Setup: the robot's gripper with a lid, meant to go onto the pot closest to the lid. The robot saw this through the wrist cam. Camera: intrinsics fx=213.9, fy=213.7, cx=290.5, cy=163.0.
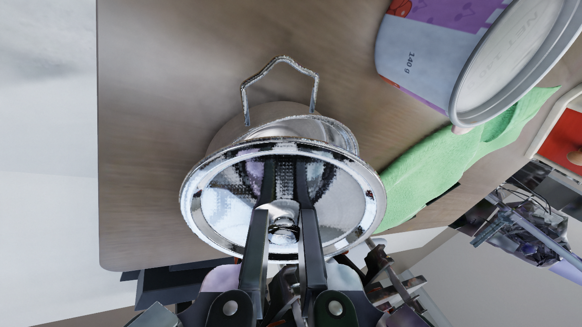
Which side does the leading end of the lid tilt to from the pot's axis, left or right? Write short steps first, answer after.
Leading end at (284,214)
10 mm back along its center line: (283,232)
If it were straight, that would be at (291,231)
The difference has a component of 7.4 px left
At about 2.13 px/mm, that's 7.4 / 2.13 = 3.5 mm
Its rear end leans asin(3.5 / 10) = 20° that way, so its leading end points right
Answer: right

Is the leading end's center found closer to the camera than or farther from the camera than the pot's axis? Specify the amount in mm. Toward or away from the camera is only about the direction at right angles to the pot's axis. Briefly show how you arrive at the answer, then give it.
Leading end at (284,214), pot at (287,190)
Gap along the axis ≈ 19.5 mm
Pushed straight on, it lands at (271,187)
Its miss has a component of 9.0 px closer to the camera
Scale that way ≈ 1.05 px/mm
Offset = 9.0 / 1.05 = 8.6 mm
Answer: closer, 8.6 mm

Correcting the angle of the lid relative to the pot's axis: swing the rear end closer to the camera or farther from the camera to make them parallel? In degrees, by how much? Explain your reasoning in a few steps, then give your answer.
Leading end at (284,214)
10 mm back along its center line: (283,232)
If it were straight, that would be at (291,231)
The difference has a component of 1.2 px closer to the camera
At about 1.0 px/mm, that's 1.2 / 1.0 = 1.2 mm
Its rear end leans asin(1.2 / 10) = 7° that way, so its leading end points farther from the camera
Answer: farther, 7°

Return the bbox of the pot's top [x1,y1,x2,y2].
[196, 114, 359, 239]

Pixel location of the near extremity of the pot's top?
(259,125)

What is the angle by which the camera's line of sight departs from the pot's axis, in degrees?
53°

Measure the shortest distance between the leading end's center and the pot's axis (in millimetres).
11.4 mm
